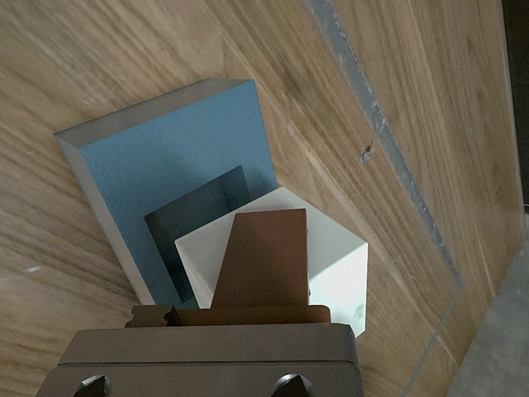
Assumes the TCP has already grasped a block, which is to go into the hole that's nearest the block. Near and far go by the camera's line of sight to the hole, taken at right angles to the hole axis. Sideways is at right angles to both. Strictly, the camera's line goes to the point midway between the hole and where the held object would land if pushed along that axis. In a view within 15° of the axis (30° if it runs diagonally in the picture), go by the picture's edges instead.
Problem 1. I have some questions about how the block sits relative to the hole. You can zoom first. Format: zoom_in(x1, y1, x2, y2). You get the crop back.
zoom_in(30, 100, 290, 360)
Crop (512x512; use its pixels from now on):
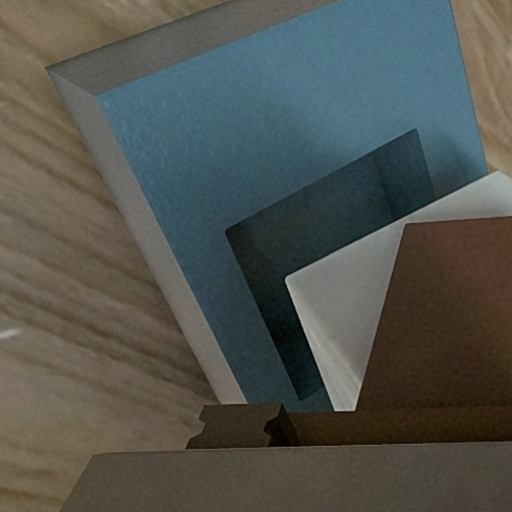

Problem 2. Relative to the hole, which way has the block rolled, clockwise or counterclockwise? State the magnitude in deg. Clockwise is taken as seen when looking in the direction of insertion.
counterclockwise, 0.4 degrees

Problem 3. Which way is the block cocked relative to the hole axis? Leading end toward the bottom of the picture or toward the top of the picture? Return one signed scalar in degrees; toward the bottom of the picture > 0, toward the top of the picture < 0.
-10.6

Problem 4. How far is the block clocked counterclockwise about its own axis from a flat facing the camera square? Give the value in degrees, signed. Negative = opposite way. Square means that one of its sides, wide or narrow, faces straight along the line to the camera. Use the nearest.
-21.6

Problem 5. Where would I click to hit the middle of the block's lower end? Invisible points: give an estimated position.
(418, 304)

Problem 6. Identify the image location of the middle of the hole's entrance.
(358, 264)

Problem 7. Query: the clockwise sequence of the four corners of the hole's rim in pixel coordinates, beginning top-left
(223, 230), (416, 127), (460, 289), (300, 402)

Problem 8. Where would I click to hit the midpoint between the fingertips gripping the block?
(494, 343)

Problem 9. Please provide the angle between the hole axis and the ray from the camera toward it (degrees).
38.5 degrees

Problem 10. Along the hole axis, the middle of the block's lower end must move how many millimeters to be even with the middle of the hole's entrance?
29.8 mm

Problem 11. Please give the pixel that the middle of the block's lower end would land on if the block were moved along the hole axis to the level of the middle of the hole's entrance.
(352, 263)

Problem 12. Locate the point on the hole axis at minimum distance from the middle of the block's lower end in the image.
(425, 304)
